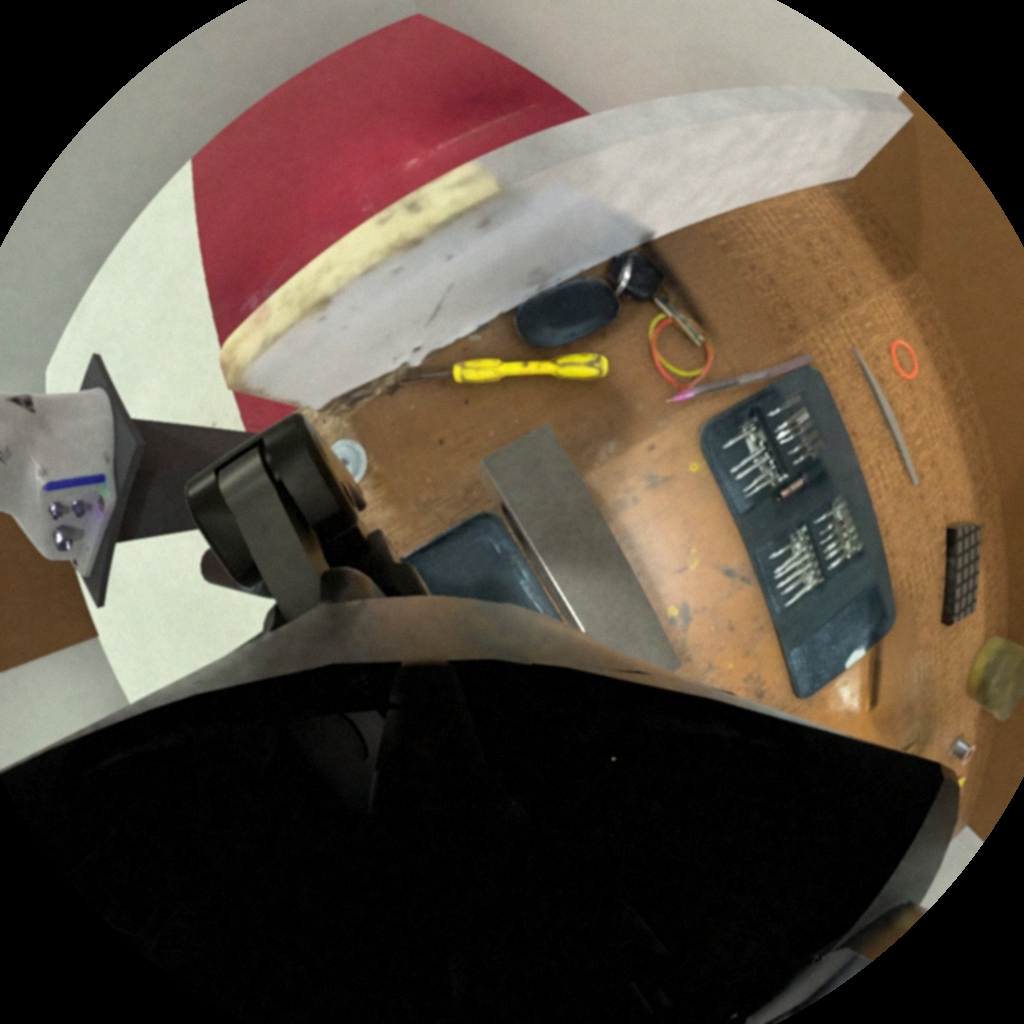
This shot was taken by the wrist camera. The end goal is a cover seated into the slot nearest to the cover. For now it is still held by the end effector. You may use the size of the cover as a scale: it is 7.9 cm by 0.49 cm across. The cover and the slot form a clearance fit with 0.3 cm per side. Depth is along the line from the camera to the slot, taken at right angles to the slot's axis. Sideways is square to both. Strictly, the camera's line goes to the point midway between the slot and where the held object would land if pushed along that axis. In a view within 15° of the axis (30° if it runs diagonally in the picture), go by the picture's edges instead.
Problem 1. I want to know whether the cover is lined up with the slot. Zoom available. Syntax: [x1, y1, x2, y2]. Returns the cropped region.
[380, 360, 690, 670]
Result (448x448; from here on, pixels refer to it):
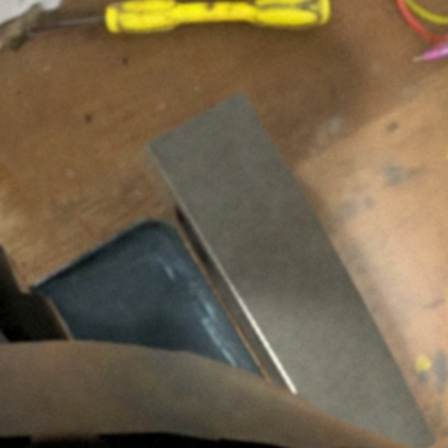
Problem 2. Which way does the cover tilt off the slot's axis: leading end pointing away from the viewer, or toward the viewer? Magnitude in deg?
0 deg
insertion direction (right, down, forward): [0.82, -0.51, 0.25]
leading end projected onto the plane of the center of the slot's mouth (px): (239, 314)
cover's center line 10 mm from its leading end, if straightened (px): (202, 339)
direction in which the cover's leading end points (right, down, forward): [0.83, -0.51, 0.25]
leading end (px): (230, 321)
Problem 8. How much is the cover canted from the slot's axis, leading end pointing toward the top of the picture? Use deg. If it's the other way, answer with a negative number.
0
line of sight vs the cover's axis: 78 deg
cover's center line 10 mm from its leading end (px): (202, 339)
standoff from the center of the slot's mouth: 3.6 mm
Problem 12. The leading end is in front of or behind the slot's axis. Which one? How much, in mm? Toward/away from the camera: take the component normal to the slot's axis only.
2.8 mm in front
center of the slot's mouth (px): (245, 327)
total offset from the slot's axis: 5.0 mm
